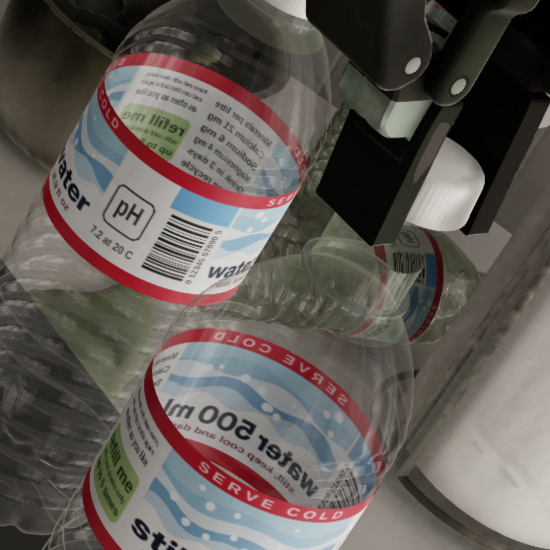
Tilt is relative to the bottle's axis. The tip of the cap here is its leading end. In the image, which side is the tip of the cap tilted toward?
Right

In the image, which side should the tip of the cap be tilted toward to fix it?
Left

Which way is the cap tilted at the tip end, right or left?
Right

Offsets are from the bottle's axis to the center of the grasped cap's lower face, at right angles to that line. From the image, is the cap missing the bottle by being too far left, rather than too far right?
No

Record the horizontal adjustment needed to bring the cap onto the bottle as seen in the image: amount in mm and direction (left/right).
1.2 mm left

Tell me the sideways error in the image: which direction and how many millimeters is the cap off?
Right, 1.2 mm

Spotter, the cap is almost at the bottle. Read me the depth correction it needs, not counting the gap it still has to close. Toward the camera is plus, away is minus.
+3.6 mm

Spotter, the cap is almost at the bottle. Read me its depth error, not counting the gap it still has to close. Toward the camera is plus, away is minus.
-3.6 mm
